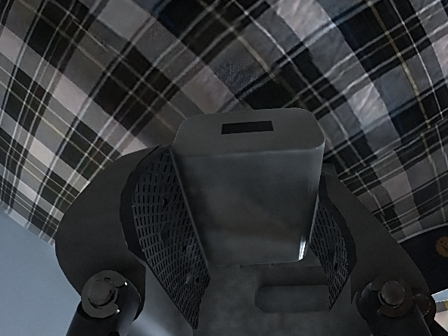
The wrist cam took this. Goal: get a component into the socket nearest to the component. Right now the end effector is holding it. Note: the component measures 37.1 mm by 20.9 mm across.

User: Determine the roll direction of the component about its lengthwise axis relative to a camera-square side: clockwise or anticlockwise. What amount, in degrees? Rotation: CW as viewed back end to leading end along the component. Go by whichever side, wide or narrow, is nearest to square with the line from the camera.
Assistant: clockwise, 1.1°

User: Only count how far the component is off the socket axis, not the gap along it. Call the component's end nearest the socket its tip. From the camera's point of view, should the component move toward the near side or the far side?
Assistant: Toward the near side.

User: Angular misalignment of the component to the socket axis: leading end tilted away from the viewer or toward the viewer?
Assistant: away

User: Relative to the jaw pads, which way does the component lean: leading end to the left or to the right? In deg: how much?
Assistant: 0.0°

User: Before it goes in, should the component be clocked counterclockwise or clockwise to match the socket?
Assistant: clockwise

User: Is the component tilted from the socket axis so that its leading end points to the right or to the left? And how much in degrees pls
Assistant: left, 1.1°

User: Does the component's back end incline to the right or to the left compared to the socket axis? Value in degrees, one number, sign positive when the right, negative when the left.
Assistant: 1.1

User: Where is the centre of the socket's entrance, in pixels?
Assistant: [299, 288]

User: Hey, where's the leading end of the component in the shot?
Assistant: [256, 262]

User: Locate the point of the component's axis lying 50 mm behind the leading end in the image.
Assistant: [250, 169]

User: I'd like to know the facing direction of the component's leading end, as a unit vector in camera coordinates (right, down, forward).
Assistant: [0.10, 0.71, 0.69]

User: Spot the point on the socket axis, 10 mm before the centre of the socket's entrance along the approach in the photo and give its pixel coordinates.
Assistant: [302, 277]

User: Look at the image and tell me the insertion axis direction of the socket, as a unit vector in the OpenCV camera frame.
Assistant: [0.11, 0.74, 0.67]

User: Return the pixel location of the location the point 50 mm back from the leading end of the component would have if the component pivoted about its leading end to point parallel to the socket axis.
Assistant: [247, 165]

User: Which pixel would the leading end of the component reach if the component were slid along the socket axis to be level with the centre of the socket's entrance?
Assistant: [257, 272]
